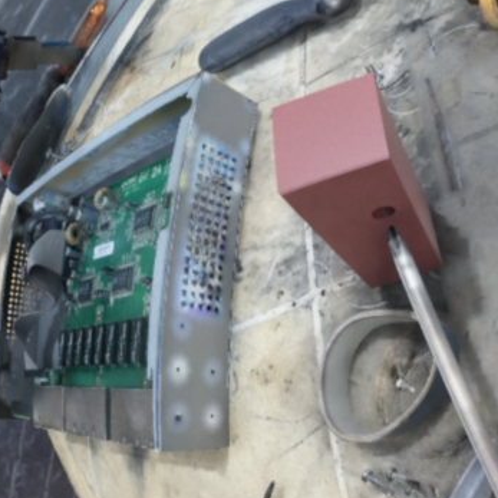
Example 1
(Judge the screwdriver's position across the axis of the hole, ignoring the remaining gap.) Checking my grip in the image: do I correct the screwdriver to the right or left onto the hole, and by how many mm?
Left, 1.1 mm
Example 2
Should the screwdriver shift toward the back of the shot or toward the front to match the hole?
Toward the front
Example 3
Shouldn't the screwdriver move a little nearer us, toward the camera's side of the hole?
Yes
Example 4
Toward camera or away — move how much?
7.3 mm toward the camera.
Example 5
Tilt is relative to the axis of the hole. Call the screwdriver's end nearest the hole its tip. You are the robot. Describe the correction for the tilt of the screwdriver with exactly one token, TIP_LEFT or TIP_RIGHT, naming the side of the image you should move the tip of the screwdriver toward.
TIP_RIGHT
